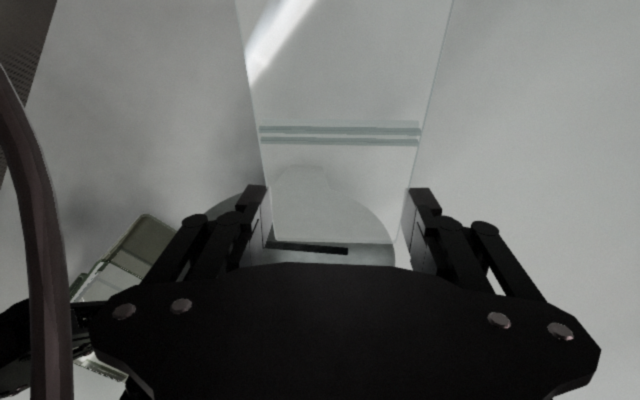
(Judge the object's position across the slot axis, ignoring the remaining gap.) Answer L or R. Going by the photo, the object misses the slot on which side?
R
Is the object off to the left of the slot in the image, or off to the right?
It's off to the right.
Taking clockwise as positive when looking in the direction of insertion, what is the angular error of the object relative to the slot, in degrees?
-4°
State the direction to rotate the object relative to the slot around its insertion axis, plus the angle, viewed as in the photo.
clockwise, 4°
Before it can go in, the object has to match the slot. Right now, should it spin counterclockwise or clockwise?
clockwise
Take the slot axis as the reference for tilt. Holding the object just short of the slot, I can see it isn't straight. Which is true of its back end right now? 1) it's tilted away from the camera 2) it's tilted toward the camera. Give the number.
2
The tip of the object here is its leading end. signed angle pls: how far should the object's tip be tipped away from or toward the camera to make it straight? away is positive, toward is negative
-7°
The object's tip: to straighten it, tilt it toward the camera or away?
Toward, by 7°.
